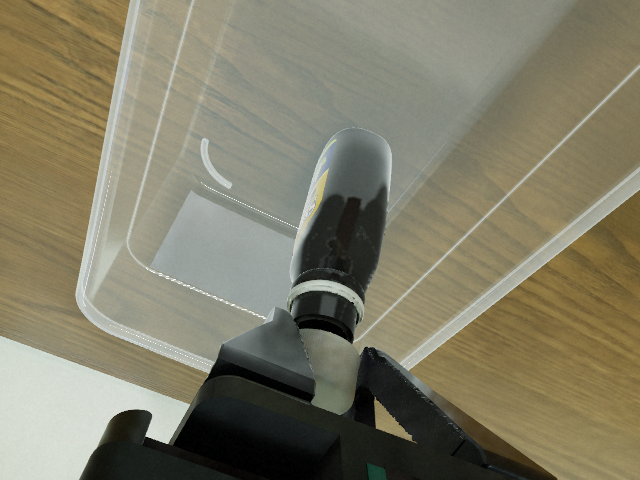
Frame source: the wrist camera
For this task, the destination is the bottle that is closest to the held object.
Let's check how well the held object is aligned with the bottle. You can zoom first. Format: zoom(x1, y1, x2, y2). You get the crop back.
zoom(230, 270, 370, 410)
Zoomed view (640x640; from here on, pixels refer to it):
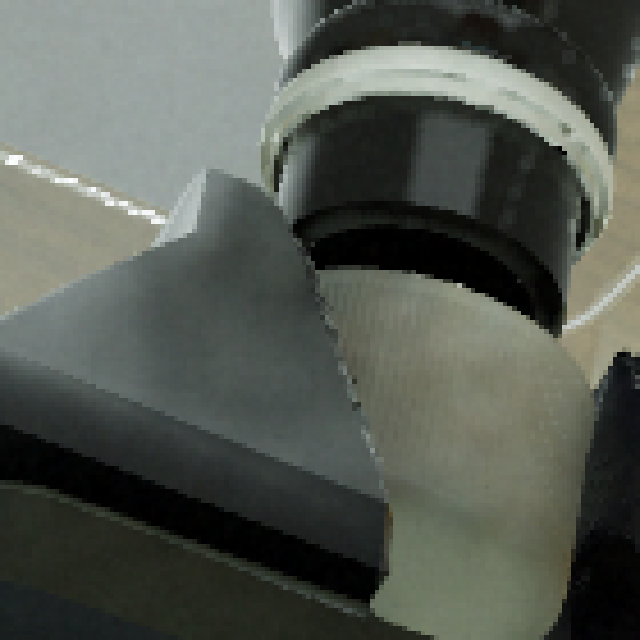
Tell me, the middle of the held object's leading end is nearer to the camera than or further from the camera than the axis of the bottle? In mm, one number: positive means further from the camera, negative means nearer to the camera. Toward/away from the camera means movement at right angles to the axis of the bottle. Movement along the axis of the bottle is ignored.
-2.9
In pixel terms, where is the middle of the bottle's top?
(410, 304)
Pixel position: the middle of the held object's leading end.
(397, 387)
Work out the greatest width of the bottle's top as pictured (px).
311
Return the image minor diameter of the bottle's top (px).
180
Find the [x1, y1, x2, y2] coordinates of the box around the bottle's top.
[258, 208, 563, 392]
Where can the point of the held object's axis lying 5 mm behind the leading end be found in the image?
(385, 445)
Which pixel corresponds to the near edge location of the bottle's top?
(428, 210)
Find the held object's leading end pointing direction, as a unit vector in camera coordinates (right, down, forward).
[0.16, -0.68, 0.72]
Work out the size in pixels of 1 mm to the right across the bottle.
12.8
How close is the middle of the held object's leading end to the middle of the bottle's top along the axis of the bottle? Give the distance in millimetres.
9.6 mm
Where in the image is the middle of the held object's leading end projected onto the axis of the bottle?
(391, 408)
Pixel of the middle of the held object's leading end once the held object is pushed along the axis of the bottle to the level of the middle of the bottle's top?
(416, 282)
